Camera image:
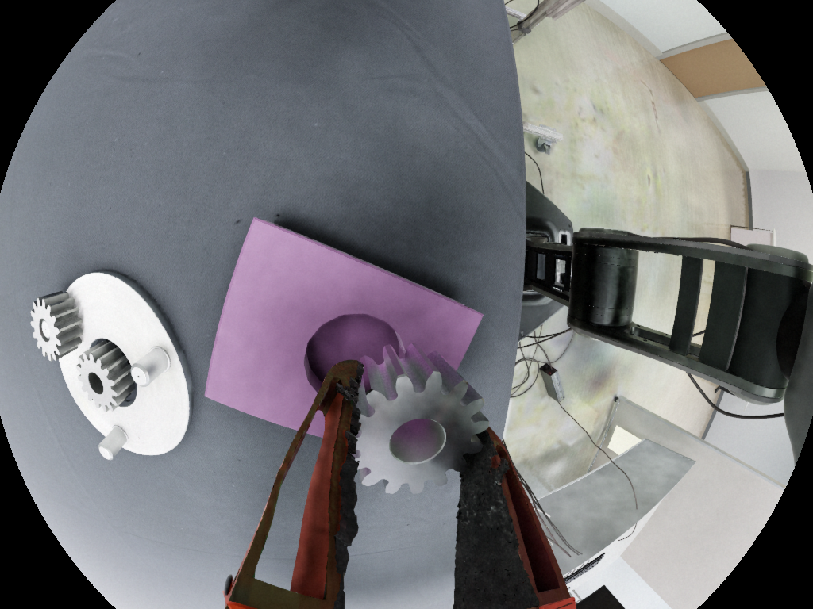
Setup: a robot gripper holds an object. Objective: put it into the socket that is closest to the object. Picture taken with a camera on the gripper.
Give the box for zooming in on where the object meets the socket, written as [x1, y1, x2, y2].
[290, 270, 530, 510]
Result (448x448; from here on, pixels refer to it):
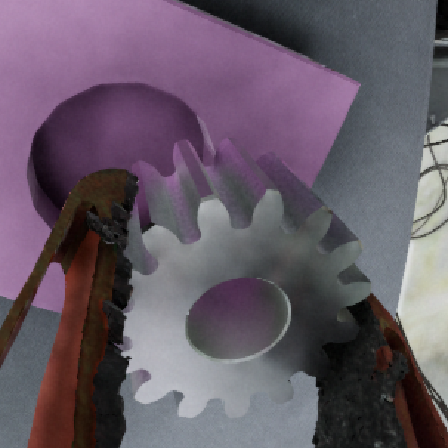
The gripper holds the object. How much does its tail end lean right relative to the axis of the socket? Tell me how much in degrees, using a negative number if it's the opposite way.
-1.7
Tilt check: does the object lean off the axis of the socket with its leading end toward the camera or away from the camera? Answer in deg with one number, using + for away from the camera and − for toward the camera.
3.1
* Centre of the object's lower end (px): (207, 244)
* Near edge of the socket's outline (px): (93, 85)
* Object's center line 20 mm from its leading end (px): (231, 304)
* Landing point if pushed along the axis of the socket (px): (173, 169)
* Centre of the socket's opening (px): (123, 175)
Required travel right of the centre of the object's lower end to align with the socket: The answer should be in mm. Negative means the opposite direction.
-12.1
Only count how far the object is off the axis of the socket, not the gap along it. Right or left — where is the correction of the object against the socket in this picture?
Left
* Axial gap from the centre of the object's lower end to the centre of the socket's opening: 35.9 mm
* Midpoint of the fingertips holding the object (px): (230, 257)
